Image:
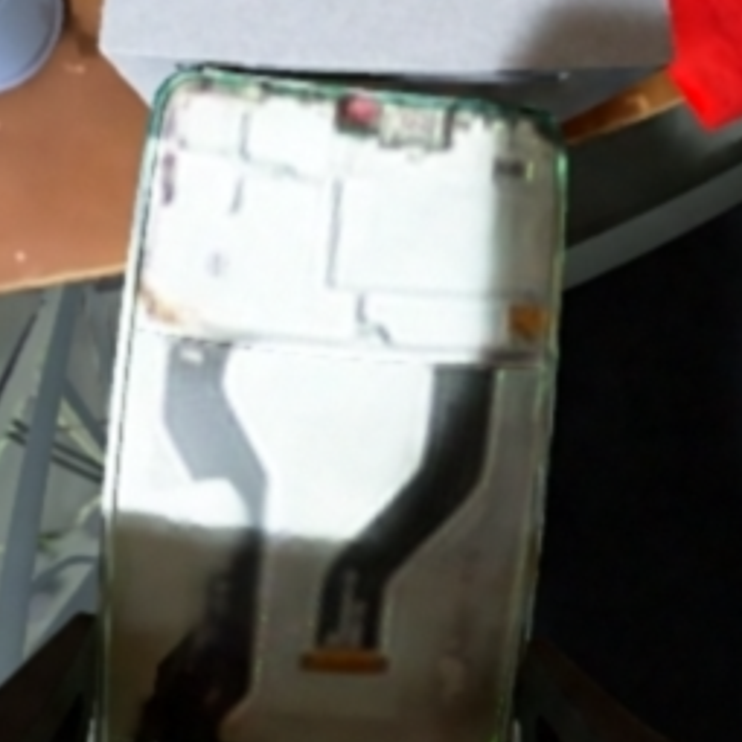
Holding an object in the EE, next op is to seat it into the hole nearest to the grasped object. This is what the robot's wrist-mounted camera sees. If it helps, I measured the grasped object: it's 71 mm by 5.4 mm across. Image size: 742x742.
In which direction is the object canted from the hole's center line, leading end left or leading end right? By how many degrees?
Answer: 5° right
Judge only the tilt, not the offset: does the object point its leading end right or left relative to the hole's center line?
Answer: right
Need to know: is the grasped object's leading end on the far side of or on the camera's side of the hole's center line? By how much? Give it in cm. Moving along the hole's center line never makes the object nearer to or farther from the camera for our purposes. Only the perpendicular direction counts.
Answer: Hard to tell from this view: probably between 1.00 cm to the camera's side and 0.10 cm to the far side. I'd look again from closer, or from another side.
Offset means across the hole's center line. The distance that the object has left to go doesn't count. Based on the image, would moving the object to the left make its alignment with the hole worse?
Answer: Yes
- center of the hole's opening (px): (375, 77)
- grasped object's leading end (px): (365, 91)
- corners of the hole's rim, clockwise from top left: (174, 62), (571, 73), (559, 81), (179, 71)
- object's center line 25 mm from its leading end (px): (351, 235)
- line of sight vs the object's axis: 79°
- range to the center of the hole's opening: 14.5 cm
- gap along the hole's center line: 0.40 cm
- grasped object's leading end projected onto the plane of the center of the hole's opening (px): (365, 68)
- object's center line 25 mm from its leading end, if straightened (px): (365, 235)
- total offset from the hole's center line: 0.73 cm
